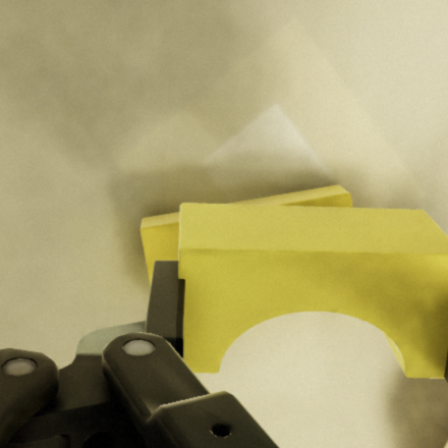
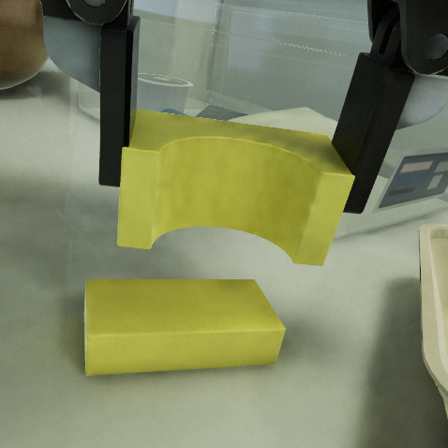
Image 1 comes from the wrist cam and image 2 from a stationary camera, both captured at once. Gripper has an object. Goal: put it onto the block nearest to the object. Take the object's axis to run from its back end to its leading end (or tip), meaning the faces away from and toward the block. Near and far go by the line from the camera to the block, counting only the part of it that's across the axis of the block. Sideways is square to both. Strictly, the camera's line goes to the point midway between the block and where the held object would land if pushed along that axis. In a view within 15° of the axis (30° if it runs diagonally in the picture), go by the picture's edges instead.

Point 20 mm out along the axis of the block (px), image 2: (192, 246)
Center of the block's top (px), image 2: (183, 302)

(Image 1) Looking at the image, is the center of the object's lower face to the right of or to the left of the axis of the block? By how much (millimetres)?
10.3 mm right
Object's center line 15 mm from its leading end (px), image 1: (307, 286)
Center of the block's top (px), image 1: (253, 260)

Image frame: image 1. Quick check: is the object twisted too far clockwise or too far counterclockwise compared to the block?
clockwise

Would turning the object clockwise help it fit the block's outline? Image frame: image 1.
No.
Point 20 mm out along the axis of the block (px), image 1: (262, 282)
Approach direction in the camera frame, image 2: [-0.16, 0.89, 0.43]

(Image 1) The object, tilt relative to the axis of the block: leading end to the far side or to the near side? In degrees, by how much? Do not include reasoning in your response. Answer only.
6° to the near side

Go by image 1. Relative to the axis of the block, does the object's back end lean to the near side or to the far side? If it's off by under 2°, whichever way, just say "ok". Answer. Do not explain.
Far side
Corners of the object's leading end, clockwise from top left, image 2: (128, 196), (302, 215), (323, 267), (116, 246)

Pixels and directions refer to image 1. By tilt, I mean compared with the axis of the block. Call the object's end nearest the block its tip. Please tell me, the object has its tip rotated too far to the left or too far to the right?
Too far to the right.

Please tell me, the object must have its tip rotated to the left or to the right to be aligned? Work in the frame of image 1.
To the left.

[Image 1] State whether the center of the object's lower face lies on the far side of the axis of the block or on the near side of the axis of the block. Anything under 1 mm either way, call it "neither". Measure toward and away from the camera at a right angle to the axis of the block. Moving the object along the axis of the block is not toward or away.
Near side

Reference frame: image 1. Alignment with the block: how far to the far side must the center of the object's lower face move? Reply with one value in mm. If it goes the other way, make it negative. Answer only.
1.8
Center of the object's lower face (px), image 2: (220, 229)
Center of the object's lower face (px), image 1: (298, 261)
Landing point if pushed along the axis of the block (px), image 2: (207, 293)
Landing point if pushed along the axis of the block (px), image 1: (283, 238)
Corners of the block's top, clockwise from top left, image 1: (138, 228), (352, 191), (365, 292), (157, 328)
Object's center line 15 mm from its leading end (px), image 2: (228, 186)
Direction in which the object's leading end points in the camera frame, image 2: [-0.15, 0.82, 0.55]

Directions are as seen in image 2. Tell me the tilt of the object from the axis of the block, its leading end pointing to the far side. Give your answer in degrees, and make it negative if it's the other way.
8

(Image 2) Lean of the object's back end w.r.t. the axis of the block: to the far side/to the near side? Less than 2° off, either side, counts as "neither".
Near side
